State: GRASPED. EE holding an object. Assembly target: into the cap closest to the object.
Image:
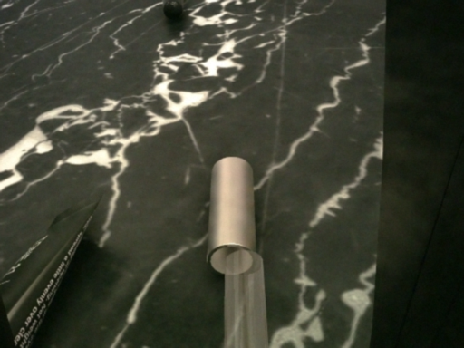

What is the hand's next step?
Move the object 3.4 mm left and 2.5 mm to the far side. Then guide it straight in.
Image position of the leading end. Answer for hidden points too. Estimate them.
(243, 262)
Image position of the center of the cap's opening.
(231, 261)
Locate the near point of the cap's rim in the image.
(231, 246)
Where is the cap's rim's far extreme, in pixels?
(231, 274)
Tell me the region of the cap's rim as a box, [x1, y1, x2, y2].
[210, 246, 252, 274]
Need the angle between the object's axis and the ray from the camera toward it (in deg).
50.5
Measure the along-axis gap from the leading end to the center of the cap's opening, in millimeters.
2.7
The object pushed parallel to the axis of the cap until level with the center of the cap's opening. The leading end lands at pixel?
(243, 255)
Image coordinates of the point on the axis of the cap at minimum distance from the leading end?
(231, 268)
